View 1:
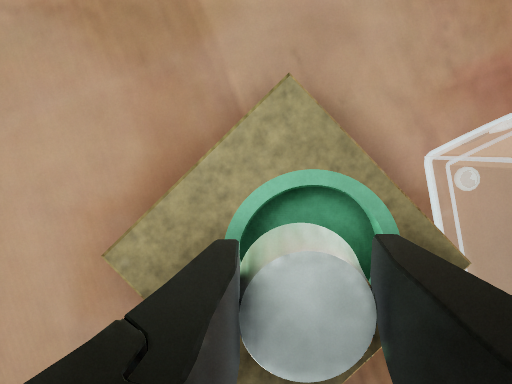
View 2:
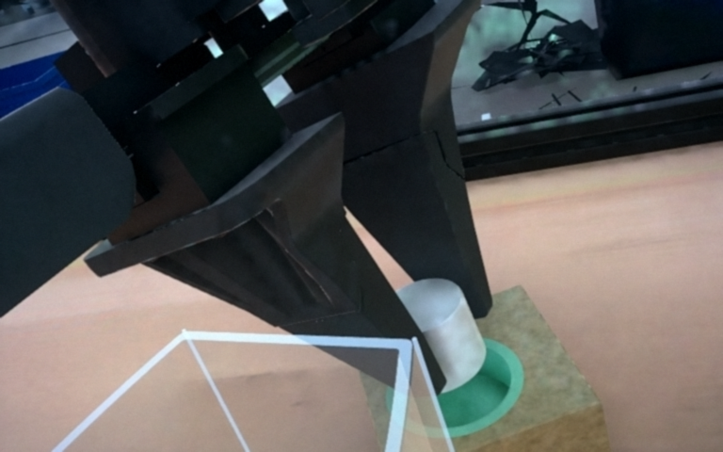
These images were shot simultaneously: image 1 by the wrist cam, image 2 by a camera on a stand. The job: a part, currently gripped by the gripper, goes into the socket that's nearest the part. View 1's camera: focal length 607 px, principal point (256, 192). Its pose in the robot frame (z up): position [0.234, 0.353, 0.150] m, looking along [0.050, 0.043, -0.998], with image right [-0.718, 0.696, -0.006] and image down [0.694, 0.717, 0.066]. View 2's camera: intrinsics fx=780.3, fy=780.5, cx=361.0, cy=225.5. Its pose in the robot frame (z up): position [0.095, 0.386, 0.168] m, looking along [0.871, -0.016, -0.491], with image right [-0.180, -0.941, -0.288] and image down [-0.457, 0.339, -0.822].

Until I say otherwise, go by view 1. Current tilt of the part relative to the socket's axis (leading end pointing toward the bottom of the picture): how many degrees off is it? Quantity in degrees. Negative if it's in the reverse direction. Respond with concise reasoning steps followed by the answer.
Leading end at (299, 283)
10 mm back along its center line: (303, 301)
If it were straight, that would be at (303, 295)
The difference has a component of 5.1 px toward the bottom of the picture
At about 5.84 px/mm, that's 5.1 / 5.84 = 0.9 mm
Its tail end leans asin(0.9 / 10) = 5° that way, so its leading end points toward the top of the picture
Final answer: -5

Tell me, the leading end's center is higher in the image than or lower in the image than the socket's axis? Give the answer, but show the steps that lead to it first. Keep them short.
Leading end at (299, 283), socket at (312, 259)
Gap along the axis ≈ 3.9 mm
Pushed straight in, it lands at (298, 278)
Its miss has a component of 19.2 px toward the bottom of the picture
Scale that way ≈ 5.17 px/mm
Offset = 19.2 / 5.17 = 3.7 mm
Final answer: Lower

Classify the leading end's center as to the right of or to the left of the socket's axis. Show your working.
Leading end at (299, 283), socket at (312, 259)
Gap along the axis ≈ 3.9 mm
Pushed straight in, it lands at (298, 278)
Its miss has a component of 14.1 px to the left
Scale that way ≈ 5.23 px/mm
Offset = 14.1 / 5.23 = 2.7 mm
Final answer: Left
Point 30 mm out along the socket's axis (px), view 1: (330, 297)
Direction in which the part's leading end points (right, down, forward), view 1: [0.00, -0.15, 0.99]
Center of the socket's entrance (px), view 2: (453, 383)
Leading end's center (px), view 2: (441, 362)
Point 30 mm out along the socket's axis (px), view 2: (423, 288)
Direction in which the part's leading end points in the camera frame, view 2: [0.36, 0.82, 0.44]
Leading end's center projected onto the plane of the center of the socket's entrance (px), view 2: (445, 373)

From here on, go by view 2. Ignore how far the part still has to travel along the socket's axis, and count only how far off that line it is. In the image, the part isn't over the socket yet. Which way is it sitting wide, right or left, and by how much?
Left, 1.1 mm
